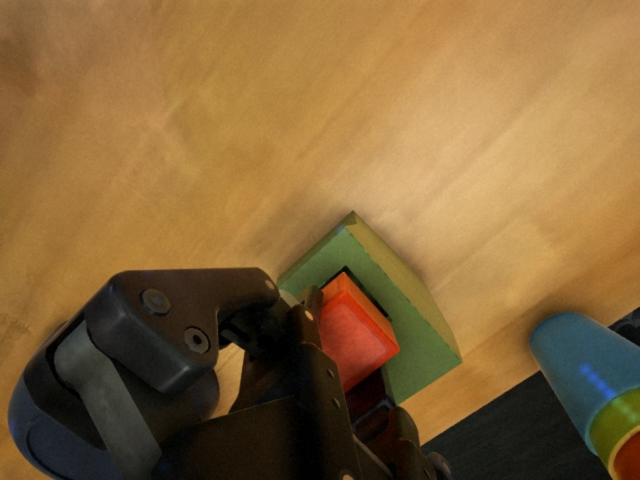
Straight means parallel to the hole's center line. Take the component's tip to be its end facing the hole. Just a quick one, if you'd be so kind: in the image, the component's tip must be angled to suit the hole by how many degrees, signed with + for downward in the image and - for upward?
+4.6°
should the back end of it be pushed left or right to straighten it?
left
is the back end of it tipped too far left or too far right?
right
